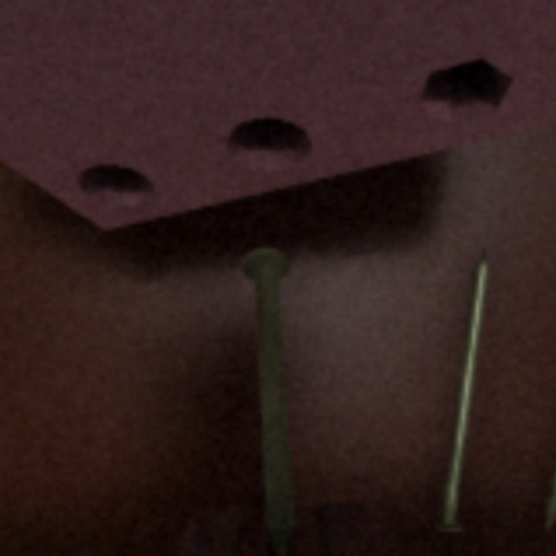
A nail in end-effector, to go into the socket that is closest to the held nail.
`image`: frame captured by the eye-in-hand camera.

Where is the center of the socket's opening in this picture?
(269, 145)

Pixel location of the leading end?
(266, 262)

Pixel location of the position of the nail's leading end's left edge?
(242, 262)

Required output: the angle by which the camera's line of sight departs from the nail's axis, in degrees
56 degrees

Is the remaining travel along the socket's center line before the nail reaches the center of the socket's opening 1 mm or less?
no

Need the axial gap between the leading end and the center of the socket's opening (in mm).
12 mm

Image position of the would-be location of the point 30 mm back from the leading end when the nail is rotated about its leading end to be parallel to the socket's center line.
(259, 503)

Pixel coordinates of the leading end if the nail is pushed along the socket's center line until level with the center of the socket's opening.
(269, 165)

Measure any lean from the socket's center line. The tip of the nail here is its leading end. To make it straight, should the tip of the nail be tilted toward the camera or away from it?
The tip should be tilted 10° toward the camera.

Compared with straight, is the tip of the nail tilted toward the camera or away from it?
The tip is tilted 10° away from the camera.

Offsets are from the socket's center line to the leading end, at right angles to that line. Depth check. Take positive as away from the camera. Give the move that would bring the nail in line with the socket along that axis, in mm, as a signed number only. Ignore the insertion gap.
-4

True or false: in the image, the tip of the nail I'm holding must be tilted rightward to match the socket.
True

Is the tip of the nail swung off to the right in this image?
No.
